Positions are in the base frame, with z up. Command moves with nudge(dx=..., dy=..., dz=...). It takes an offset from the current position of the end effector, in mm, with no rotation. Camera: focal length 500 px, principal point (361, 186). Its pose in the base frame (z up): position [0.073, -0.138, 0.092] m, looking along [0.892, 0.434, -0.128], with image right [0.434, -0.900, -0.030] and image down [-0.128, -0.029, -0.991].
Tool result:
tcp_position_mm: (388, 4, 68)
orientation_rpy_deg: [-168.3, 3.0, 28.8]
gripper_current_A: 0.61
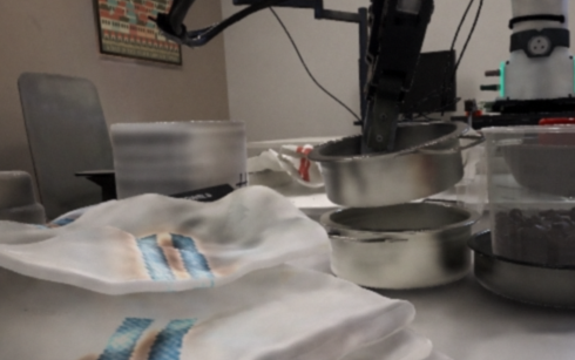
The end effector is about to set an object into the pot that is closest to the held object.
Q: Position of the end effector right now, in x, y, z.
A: (388, 4, 68)
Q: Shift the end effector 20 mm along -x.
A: nudge(dx=-20, dy=0, dz=0)
